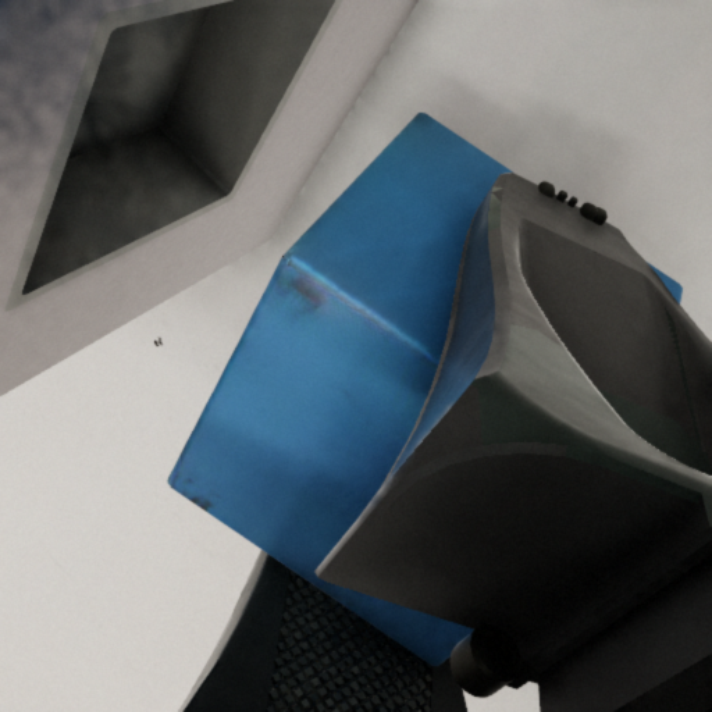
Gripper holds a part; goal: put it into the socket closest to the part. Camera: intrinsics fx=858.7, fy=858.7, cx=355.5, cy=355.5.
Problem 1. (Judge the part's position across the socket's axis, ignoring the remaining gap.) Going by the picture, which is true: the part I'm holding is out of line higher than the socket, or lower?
lower
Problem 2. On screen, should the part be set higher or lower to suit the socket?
higher
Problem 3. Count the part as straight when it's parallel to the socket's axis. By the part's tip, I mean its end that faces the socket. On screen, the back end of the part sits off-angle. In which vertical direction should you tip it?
Down
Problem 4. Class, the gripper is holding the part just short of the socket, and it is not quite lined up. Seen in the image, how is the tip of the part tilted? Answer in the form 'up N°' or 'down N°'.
down 10.8°
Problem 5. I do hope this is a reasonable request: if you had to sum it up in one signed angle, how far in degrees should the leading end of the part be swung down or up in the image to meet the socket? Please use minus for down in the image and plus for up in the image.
+10.8°
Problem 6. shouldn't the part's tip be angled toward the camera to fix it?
no
